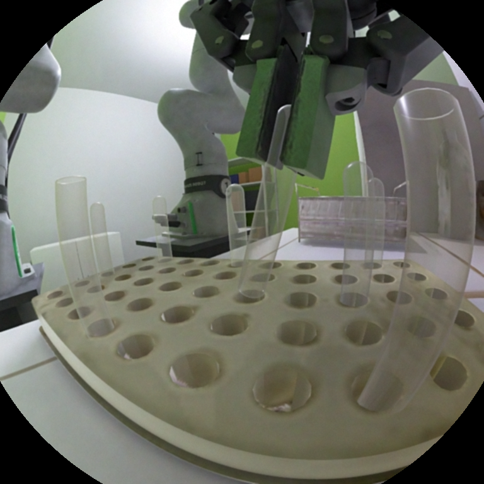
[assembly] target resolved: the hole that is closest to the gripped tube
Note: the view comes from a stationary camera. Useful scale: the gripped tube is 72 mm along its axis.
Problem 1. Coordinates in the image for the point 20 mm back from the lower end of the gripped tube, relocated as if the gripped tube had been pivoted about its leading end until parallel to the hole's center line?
(248, 242)

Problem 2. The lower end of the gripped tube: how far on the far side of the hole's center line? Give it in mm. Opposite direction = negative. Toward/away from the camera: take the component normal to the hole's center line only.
0

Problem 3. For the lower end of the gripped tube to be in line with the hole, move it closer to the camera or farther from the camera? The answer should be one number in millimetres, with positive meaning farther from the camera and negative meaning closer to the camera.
0

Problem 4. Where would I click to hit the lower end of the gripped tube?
(250, 290)

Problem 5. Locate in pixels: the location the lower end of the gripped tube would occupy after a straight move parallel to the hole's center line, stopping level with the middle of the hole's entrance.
(251, 296)

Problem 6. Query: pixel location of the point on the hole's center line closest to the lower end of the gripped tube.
(250, 290)

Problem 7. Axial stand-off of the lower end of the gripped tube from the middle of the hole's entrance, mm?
3 mm

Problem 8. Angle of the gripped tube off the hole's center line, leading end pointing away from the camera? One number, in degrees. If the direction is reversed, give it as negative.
10

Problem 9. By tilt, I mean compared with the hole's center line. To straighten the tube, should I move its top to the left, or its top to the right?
Top to the left

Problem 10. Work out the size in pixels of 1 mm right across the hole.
2.4

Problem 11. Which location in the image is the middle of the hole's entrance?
(250, 295)

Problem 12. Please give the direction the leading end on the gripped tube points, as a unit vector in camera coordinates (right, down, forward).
[-0.20, 0.92, 0.34]
